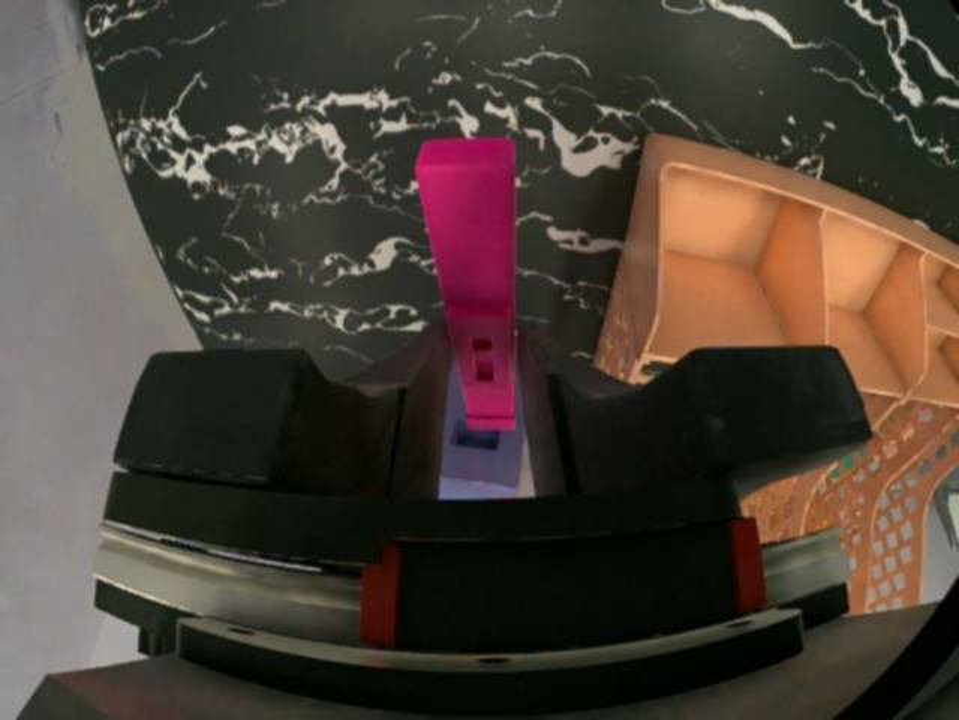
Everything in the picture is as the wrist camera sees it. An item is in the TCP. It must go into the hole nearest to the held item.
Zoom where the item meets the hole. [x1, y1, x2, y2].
[330, 210, 630, 510]
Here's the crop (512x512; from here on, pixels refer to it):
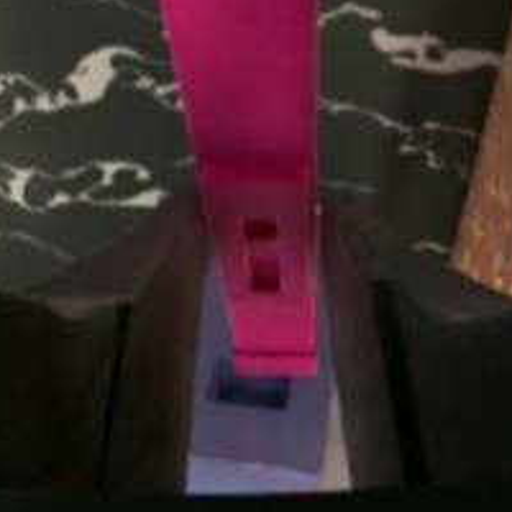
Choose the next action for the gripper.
Swing the item's back end 13 deg farther from the camera, pivoting on its leading end. Twist it 6 deg clockwise, as seen from its back end. Move the item 9.6 mm left and 4.5 mm farther from the camera. Then slide it straight in.
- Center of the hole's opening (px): (249, 382)
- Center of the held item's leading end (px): (277, 353)
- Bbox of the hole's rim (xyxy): [203, 355, 293, 411]
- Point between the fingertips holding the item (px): (262, 179)
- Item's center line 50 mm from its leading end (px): (270, 276)
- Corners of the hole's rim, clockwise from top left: (215, 355), (293, 365), (285, 411), (203, 400)
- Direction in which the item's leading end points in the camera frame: [0.06, 0.50, 0.87]
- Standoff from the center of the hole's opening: 22.0 mm
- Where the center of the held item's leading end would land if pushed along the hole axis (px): (279, 392)
